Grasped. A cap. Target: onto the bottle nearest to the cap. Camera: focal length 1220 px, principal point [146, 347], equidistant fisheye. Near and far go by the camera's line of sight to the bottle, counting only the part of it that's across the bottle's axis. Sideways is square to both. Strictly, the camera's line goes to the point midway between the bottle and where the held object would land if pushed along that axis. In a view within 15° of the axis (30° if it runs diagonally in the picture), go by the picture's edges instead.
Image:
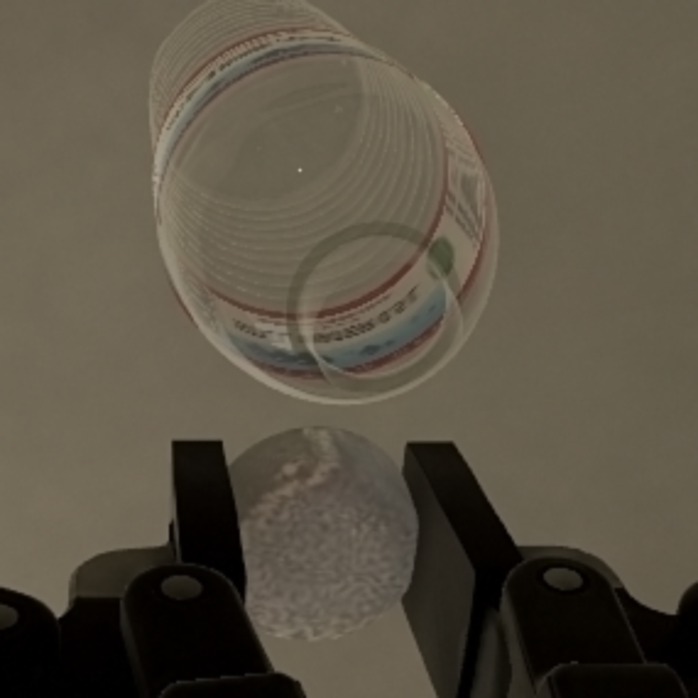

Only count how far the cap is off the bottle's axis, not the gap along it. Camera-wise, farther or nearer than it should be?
Farther

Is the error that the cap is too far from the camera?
Yes

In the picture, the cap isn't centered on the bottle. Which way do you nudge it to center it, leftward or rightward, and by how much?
Rightward, 20 mm

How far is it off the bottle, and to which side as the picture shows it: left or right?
20 mm to the left
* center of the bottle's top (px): [389, 335]
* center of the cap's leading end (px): [308, 516]
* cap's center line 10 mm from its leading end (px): [318, 554]
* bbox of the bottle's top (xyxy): [313, 261, 463, 405]
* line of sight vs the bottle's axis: 25°
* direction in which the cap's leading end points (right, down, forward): [-0.02, -0.39, 0.92]
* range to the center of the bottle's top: 17.8 cm

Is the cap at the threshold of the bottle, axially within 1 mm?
no
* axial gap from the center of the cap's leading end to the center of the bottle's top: 17 mm
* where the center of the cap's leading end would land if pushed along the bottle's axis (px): [293, 460]
